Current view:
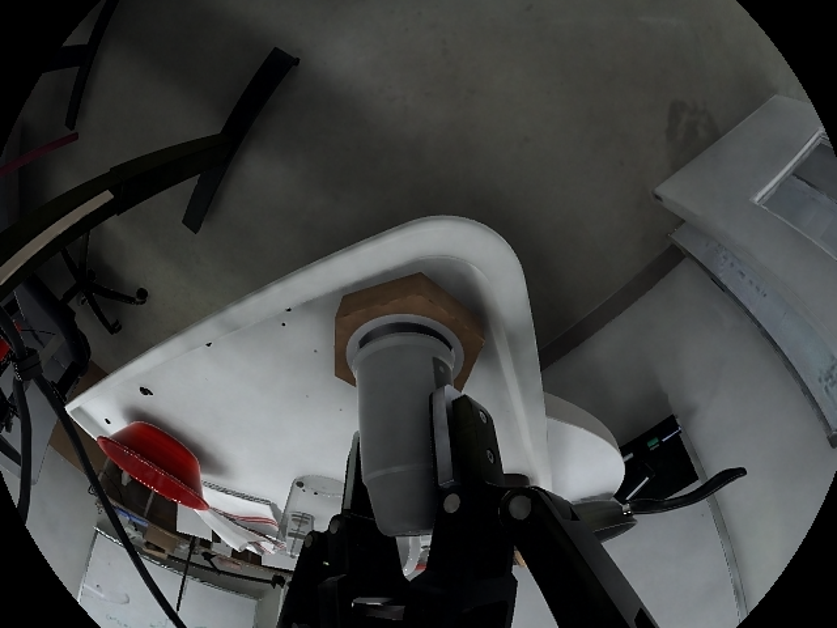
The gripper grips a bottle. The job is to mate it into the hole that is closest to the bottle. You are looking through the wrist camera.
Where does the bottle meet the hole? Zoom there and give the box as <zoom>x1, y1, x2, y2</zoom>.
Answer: <zoom>240, 240, 590, 590</zoom>
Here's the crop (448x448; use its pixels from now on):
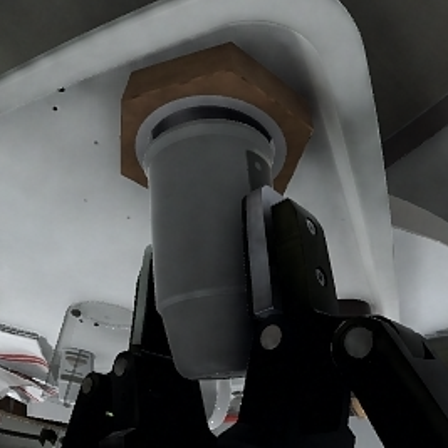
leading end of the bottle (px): (208, 161)
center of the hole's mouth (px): (210, 155)
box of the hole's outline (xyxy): [146, 105, 274, 194]
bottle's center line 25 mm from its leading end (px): (214, 223)
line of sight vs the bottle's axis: 53 degrees
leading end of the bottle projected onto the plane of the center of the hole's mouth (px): (208, 153)
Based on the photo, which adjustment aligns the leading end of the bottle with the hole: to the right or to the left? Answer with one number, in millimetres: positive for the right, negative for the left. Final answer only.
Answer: 0.6
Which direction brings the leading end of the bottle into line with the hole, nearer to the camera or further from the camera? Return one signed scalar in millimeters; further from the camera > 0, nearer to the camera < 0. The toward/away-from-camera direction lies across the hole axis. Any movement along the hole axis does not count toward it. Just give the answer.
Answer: 0.9
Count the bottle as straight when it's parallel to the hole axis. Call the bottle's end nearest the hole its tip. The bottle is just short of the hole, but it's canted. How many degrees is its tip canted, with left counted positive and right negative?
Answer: +7°
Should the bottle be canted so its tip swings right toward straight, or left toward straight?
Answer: Right
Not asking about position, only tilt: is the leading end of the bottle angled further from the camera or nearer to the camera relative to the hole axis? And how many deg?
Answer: nearer, 6 degrees
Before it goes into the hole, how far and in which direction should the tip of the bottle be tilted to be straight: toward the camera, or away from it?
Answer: 6° away from the camera
